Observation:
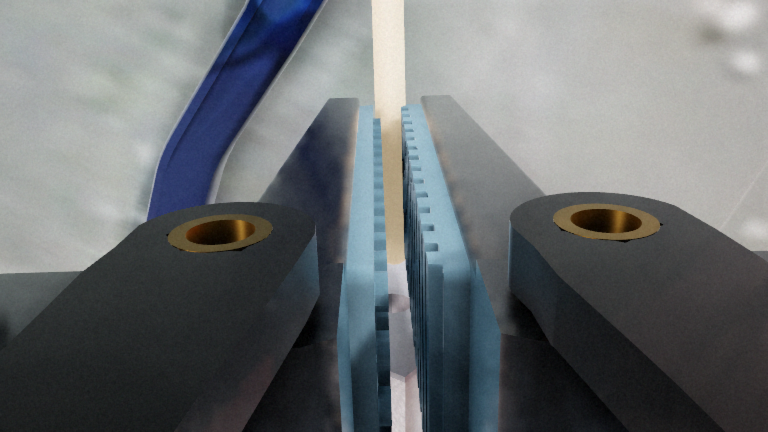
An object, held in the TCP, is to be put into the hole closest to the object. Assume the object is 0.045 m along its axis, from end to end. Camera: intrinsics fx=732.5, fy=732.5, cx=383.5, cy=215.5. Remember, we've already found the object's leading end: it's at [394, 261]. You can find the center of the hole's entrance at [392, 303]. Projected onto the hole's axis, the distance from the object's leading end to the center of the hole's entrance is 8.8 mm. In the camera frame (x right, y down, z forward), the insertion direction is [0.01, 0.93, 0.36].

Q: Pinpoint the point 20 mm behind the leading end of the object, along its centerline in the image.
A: [391, 135]
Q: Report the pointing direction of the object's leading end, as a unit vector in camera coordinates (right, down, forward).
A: [0.03, 0.95, 0.30]
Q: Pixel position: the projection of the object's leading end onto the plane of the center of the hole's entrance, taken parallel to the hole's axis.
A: [394, 311]
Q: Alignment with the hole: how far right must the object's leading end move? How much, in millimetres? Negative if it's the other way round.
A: -0.4
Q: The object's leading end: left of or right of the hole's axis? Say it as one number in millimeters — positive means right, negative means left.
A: 0.4
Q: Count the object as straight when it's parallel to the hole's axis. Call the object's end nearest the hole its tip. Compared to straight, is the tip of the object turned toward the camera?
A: Yes
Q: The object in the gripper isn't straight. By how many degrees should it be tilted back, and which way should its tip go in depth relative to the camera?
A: 3.7°, tip away from the camera
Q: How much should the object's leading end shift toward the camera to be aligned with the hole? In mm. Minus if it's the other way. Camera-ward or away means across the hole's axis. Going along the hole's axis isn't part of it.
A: -2.7
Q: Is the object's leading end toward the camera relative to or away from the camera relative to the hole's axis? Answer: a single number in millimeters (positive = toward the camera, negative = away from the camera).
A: 2.7
